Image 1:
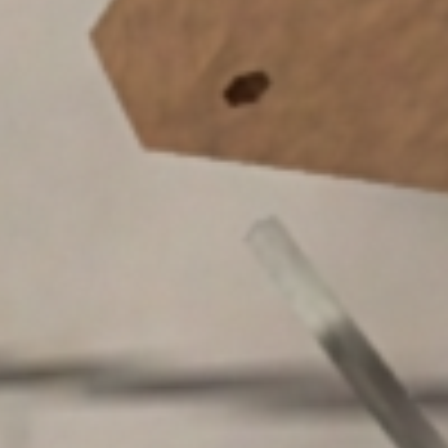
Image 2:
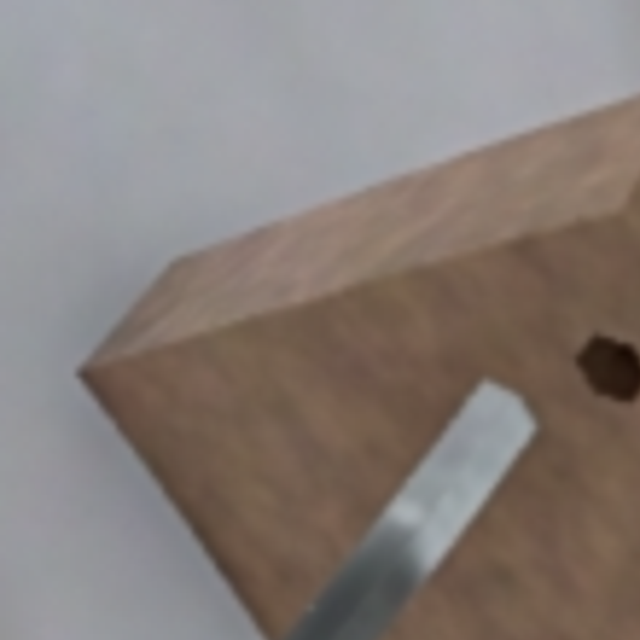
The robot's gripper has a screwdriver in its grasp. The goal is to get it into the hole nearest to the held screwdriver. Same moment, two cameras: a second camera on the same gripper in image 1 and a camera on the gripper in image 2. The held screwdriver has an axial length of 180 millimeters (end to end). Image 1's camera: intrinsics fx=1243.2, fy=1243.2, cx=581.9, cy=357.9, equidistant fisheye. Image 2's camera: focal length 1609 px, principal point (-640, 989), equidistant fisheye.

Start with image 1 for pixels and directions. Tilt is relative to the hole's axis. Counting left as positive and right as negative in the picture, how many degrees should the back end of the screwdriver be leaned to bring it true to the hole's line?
5.2°
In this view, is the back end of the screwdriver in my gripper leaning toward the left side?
No
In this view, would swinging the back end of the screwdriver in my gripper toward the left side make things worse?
No
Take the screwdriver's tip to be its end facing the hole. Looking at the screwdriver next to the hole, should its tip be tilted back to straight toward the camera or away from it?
Its tip should be tilted back away from the camera.
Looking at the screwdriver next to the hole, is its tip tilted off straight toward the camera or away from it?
Its tip is tilted off toward the camera.
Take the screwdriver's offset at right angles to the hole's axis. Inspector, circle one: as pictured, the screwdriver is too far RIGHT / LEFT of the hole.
Left
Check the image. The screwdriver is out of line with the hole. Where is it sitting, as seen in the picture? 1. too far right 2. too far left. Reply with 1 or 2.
2
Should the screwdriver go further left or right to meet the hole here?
right
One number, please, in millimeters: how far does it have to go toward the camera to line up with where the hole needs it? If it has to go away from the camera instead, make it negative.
+4.1 mm
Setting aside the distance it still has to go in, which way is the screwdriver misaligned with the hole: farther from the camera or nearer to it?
Farther
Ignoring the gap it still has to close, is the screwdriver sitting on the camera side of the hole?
No
